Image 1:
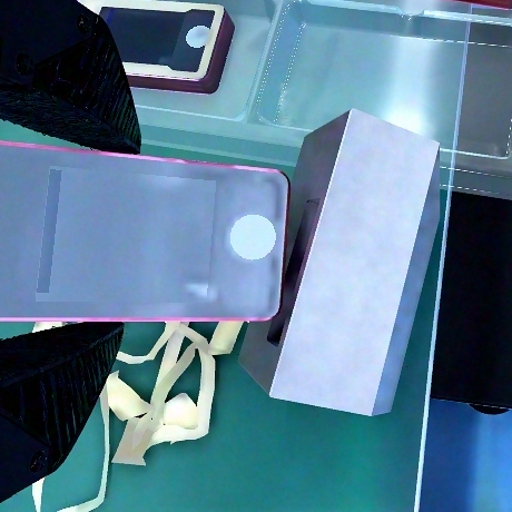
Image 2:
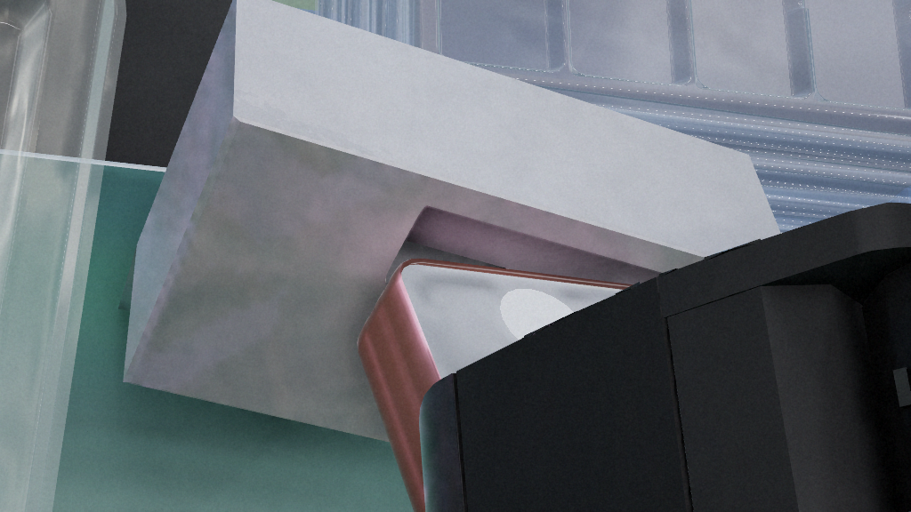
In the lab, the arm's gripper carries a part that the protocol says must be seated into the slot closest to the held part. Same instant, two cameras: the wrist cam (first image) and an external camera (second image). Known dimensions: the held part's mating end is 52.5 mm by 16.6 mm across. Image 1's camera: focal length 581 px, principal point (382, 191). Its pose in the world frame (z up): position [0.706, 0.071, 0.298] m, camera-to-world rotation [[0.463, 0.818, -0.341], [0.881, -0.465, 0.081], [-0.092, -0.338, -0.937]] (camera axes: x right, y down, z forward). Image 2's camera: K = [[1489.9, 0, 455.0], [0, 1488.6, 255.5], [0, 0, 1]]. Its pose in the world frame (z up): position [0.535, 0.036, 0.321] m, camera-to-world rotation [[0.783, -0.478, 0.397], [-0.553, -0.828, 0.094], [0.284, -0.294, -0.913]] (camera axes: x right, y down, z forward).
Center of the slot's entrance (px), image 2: (549, 284)

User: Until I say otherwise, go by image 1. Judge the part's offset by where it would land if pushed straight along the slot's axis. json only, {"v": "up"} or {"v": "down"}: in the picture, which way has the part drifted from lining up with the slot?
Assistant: {"v": "up"}

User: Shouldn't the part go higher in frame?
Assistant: No
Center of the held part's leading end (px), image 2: (508, 305)
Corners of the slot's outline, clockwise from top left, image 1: (306, 200), (321, 197), (277, 348), (266, 340)

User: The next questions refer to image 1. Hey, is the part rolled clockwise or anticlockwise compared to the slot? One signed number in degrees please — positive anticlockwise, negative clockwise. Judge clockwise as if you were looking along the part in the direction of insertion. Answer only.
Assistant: -1
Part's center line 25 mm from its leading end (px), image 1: (210, 240)

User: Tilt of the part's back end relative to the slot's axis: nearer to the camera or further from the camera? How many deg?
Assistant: 1° nearer
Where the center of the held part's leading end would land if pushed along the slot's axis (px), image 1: (297, 249)

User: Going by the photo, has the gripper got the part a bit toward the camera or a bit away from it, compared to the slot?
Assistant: A bit away from the camera, 2 mm.

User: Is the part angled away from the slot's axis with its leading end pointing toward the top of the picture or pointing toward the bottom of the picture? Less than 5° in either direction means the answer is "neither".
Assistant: Up

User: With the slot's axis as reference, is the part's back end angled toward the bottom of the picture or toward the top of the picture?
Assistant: Down
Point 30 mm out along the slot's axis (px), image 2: (577, 416)
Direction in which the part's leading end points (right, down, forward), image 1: [0.91, 0.09, 0.40]
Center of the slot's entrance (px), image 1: (293, 269)
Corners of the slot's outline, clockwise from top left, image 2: (423, 204), (711, 286), (662, 356), (381, 282)
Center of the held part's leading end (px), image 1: (282, 244)
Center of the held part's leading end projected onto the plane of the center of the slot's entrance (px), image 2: (504, 281)
